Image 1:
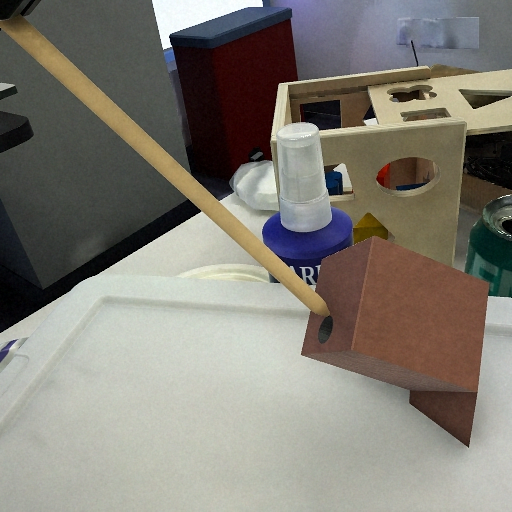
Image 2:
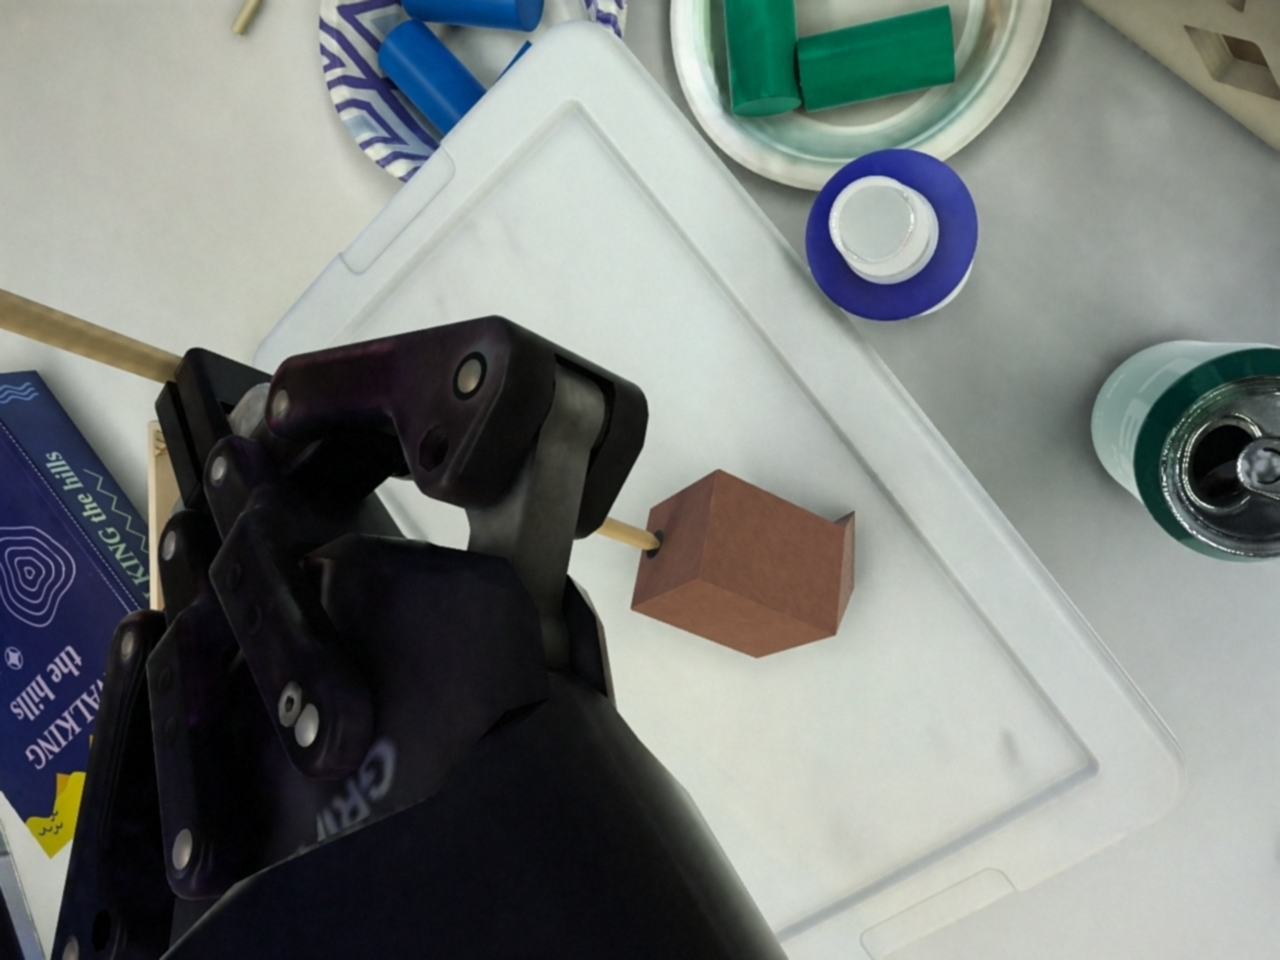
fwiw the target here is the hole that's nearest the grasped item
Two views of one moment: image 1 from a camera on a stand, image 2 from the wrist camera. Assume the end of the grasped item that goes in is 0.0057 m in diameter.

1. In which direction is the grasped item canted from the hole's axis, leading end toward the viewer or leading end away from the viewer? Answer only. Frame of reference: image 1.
Away
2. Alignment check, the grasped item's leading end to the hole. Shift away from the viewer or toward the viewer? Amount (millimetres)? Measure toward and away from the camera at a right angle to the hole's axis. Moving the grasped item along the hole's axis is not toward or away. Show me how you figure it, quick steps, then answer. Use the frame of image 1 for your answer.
Image 1: leading end at (327, 314), hole at (325, 329)
Image 2: leading end at (657, 544), hole at (654, 544)
Let g be the gap along the axis, d the offset away from image 1's camera, and s the offset downward in image 1
s ≈ -5.0 mm
In image 1 it looks 0.9 mm out along the axis: 0.9 g + 0.44 d + 0.01 s = 0.9
In image 2 it looks -0.3 mm across the axis (down is positive): -0.98 d + 0.21 s = -0.3
Solving: g = 1.4 mm, d = -0.8 mm
So: Away, 0.8 mm
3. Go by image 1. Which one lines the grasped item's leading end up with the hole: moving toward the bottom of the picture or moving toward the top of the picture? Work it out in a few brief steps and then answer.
Leading end at (327, 314), hole at (325, 329)
Gap along the axis ≈ 1.4 mm
Pushed straight in, it lands at (331, 316)
Its miss has a component of 14.6 px toward the top of the picture
Scale that way ≈ 2.92 px/mm
Offset = 14.6 / 2.92 = 5.0 mm
So: Down
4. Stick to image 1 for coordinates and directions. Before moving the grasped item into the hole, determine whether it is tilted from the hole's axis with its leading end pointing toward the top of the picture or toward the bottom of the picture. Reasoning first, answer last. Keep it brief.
Leading end at (327, 314)
50 mm back along its center line: (223, 218)
If it were straight, that would be at (191, 266)
The difference has a component of 55.5 px toward the top of the picture
At about 3.19 px/mm, that's 55.5 / 3.19 = 17.4 mm
Its rear end leans asin(17.4 / 50) = 20° that way, so its leading end points toward the bottom of the picture
So: Down
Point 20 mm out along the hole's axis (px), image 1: (273, 311)
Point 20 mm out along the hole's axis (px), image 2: (599, 521)
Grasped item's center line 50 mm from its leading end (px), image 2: (536, 501)
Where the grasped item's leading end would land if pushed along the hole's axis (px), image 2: (661, 546)
